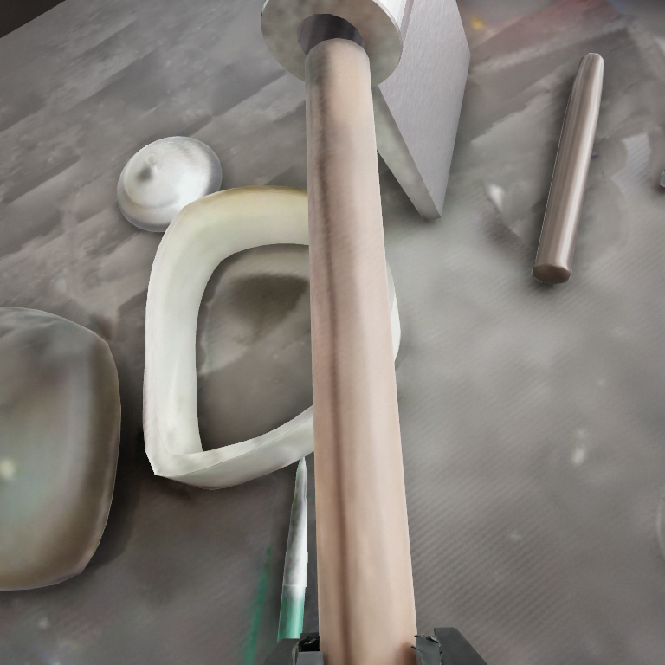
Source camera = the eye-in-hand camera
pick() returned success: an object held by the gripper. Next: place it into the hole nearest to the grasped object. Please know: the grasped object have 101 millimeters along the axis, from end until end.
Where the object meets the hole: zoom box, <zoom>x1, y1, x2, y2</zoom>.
<zoom>170, 0, 490, 320</zoom>
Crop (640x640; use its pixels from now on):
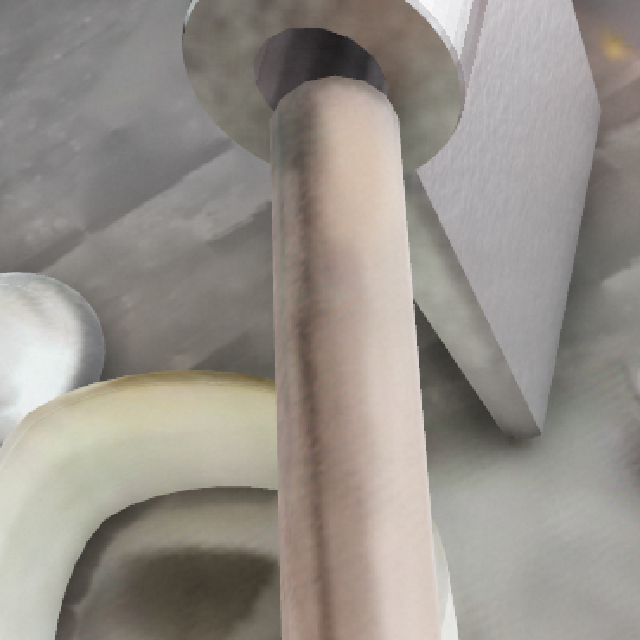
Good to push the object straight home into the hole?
No. Swing the object's back end 13 deg to the left and 9 deg further from the camera, pivoting on its leading end. Shift the object 2.1 mm to the left. Then push it straight in.
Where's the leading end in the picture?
(333, 130)
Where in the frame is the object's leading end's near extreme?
(346, 76)
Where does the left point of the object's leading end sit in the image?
(269, 121)
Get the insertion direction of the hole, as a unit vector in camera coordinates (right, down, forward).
[0.21, -0.93, 0.29]
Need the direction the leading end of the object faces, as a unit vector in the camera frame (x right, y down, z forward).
[-0.04, -0.91, 0.40]
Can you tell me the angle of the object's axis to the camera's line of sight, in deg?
42
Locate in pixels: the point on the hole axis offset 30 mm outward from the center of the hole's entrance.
(239, 383)
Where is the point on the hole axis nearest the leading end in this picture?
(309, 125)
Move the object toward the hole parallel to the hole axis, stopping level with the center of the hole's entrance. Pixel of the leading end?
(344, 89)
